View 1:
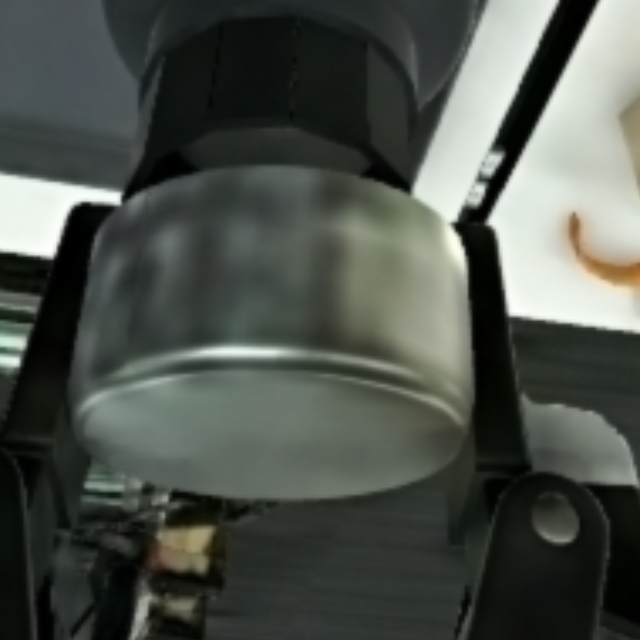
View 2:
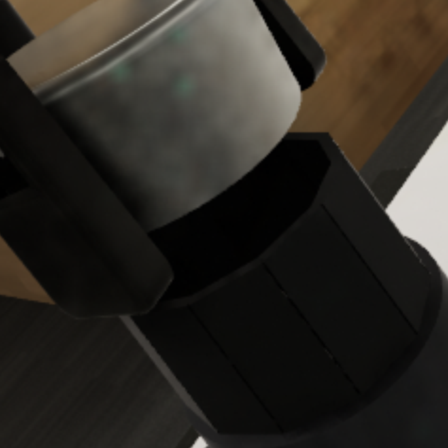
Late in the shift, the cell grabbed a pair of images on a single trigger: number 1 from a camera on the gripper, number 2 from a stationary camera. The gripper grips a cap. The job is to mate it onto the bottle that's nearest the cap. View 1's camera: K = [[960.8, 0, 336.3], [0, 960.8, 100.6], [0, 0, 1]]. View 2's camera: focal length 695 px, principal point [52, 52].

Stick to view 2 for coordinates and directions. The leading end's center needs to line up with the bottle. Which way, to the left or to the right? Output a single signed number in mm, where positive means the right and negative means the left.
1.6
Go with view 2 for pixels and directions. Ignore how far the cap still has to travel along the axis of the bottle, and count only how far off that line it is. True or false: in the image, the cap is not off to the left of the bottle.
False
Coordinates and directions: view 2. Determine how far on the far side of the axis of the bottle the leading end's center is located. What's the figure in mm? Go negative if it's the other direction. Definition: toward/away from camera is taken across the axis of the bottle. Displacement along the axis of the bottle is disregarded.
5.5
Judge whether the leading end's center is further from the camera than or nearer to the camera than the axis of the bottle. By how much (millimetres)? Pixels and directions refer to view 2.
5.5 mm further
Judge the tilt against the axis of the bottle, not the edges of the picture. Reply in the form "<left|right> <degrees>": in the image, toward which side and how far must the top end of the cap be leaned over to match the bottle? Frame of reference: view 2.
left 6
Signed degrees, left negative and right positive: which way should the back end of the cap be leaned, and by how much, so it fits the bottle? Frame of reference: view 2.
-6°
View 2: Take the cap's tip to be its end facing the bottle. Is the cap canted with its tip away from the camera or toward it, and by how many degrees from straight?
Tip away from the camera, 6°
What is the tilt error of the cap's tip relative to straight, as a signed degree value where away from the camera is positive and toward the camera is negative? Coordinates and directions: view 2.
+6°
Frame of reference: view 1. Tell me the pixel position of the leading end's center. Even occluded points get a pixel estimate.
[280, 267]
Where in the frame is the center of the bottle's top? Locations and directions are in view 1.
[269, 221]
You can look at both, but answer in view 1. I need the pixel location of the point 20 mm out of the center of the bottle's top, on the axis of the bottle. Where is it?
[260, 337]
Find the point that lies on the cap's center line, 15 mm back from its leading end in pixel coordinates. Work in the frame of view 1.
[275, 373]
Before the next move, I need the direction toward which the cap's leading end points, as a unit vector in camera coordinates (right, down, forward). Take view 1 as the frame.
[0.00, -0.79, 0.62]
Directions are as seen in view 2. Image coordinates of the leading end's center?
[157, 152]
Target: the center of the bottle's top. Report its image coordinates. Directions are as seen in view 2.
[216, 215]
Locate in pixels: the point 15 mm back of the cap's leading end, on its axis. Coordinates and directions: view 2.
[112, 76]
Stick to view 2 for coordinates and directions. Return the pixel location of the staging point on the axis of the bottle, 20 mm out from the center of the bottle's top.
[141, 115]
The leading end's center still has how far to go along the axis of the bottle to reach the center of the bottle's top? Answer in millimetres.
12.3 mm
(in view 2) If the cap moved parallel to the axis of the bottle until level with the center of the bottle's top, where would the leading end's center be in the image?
[200, 210]
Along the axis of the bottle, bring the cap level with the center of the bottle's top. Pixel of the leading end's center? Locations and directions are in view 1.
[285, 199]
